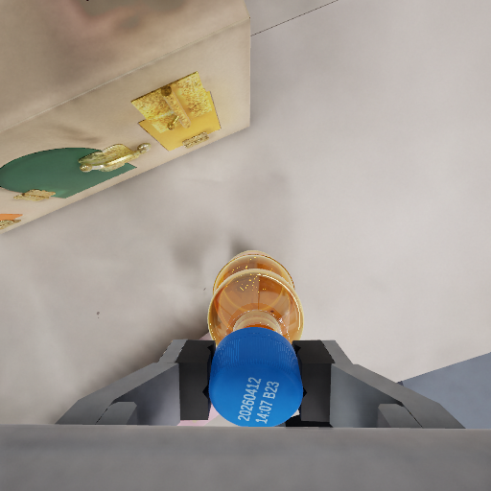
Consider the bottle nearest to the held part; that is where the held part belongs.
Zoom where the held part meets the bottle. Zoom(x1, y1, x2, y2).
zoom(150, 270, 370, 490)
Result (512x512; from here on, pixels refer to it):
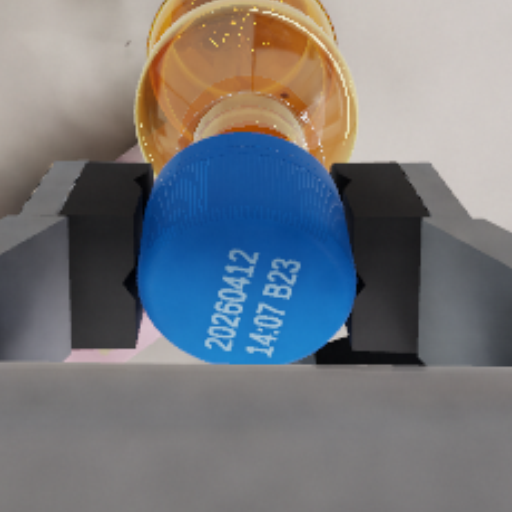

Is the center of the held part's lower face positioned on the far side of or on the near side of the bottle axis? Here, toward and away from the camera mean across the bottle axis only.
Near side

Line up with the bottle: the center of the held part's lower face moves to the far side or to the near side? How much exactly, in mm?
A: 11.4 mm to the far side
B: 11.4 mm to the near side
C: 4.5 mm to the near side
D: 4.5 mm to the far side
A

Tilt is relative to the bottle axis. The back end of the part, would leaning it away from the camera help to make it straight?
No

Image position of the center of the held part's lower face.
(244, 209)

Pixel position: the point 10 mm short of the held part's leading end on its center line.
(245, 268)

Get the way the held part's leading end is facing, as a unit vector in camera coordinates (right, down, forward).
[0.02, -0.32, 0.95]

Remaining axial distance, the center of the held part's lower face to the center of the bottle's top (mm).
32.0 mm

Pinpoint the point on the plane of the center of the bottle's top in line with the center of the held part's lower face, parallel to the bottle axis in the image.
(240, 119)
